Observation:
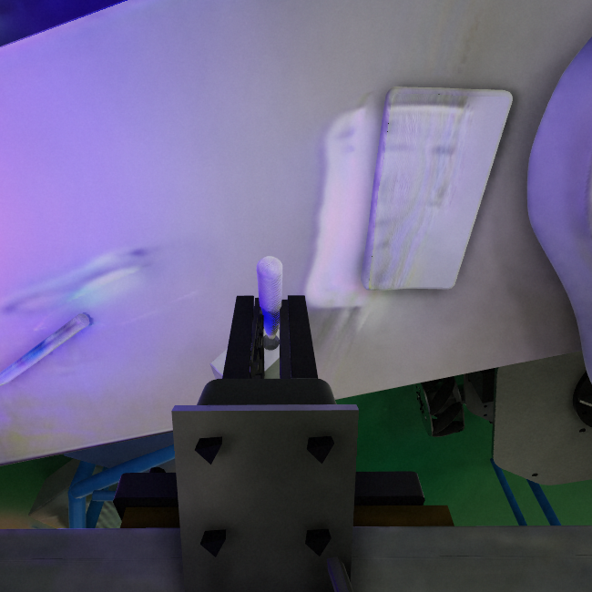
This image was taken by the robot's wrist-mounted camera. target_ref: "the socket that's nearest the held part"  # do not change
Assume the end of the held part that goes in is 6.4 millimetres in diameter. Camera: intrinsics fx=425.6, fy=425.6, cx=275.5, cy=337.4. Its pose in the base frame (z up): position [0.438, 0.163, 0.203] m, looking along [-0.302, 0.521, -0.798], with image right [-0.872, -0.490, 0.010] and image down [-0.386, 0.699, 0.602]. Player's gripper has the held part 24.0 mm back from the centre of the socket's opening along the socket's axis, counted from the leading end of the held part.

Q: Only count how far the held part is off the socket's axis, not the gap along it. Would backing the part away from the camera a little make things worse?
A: No

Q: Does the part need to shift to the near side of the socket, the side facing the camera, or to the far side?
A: far

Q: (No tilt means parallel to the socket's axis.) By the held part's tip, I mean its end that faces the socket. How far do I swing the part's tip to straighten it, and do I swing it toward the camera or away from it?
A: 3°, toward the camera

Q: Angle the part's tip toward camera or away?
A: toward

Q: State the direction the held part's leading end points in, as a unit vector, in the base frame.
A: [-0.41, 0.73, -0.55]

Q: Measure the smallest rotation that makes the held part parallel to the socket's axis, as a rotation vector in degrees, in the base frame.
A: [3, 1, -1]

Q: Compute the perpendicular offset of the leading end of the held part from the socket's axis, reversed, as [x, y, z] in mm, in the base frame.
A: [2.1, -3.0, -6.2]

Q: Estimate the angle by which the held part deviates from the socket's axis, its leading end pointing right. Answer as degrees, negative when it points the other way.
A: 1

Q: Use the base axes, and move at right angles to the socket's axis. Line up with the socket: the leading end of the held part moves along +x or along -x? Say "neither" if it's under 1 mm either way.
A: +x
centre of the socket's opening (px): x=270, y=341
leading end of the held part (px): x=271, y=336
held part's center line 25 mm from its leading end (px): x=271, y=313
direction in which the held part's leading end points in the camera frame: [0.00, 0.34, 0.94]
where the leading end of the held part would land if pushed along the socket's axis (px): x=271, y=355
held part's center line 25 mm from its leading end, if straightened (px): x=271, y=310
